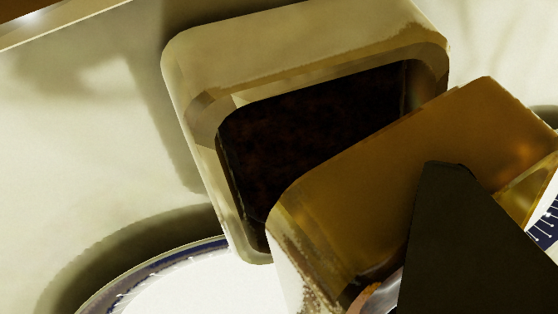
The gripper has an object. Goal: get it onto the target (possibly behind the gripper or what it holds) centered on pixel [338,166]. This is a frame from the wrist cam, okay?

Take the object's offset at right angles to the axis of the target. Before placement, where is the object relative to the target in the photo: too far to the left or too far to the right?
It's too far to the right.

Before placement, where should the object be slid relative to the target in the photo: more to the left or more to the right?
It should be slid more to the left.

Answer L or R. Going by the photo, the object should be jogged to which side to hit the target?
L

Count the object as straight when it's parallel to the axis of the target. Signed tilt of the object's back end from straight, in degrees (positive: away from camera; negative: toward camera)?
+11°

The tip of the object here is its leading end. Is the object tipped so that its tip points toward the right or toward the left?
Its tip points toward the left.

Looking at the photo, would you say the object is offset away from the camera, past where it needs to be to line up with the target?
Yes

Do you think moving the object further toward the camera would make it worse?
No

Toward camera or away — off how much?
9.6 mm away from the camera.
